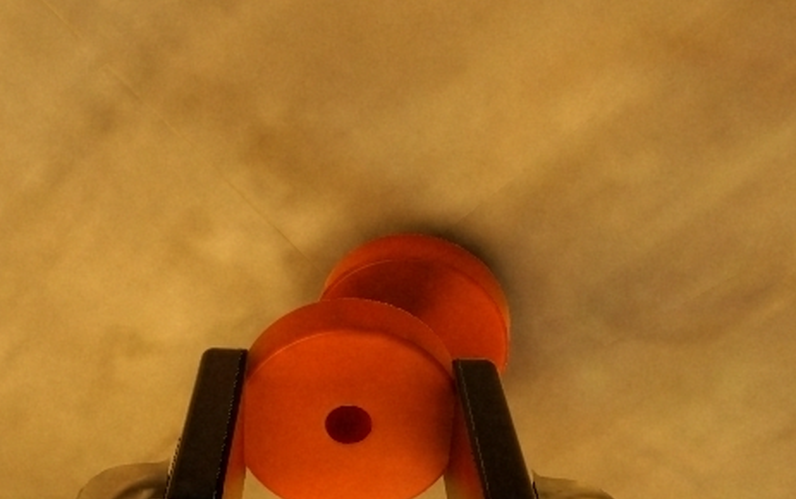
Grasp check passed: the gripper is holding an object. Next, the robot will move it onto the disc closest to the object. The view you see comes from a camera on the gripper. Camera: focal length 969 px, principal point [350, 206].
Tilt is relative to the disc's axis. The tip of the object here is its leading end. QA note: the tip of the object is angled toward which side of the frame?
Left
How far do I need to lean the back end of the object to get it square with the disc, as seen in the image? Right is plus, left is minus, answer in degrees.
-10°
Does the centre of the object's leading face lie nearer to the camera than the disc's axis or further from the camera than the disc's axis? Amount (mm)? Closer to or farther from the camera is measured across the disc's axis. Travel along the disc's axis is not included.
nearer, 1 mm
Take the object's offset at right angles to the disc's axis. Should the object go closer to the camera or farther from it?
Farther
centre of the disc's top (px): [408, 345]
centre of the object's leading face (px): [348, 390]
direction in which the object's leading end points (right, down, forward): [-0.01, -0.42, 0.91]
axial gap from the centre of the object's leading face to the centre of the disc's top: 19 mm
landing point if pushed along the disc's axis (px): [364, 330]
